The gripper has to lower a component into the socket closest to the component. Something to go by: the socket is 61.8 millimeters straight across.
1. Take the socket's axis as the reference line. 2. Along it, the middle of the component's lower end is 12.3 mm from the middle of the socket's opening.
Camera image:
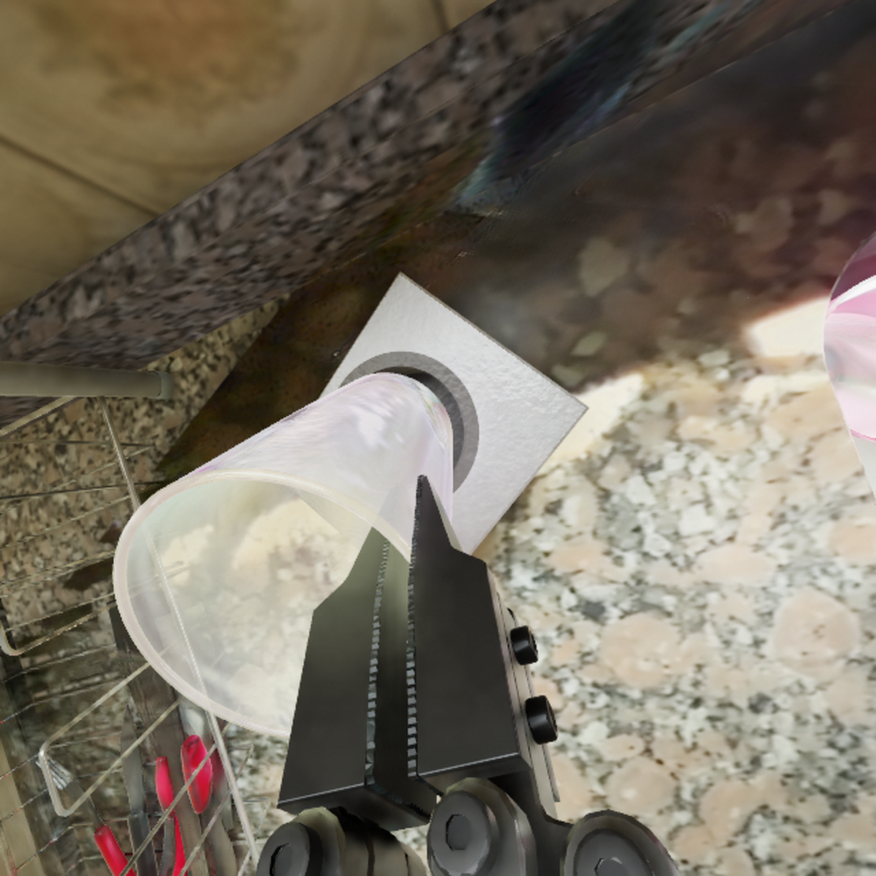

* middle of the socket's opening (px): (399, 432)
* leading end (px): (390, 433)
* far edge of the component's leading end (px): (333, 443)
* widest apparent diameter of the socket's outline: 132 px
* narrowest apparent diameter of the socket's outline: 124 px
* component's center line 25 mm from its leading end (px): (377, 456)
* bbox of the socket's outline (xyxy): [339, 366, 463, 497]
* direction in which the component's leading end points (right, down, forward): [0.11, -0.36, 0.93]
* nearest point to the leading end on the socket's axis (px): (389, 434)
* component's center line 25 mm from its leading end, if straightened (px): (366, 436)
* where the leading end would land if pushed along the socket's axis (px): (400, 432)
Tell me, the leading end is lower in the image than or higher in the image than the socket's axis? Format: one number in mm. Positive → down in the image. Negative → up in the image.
-0.3
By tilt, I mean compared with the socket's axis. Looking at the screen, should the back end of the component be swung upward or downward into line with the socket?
upward
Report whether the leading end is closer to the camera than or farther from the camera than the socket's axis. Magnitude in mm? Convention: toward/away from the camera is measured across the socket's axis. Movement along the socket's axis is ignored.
0.4 mm closer
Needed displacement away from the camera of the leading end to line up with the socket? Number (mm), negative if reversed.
0.4
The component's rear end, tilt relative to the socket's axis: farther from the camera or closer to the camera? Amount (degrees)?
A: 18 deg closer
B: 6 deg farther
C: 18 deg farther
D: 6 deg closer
D
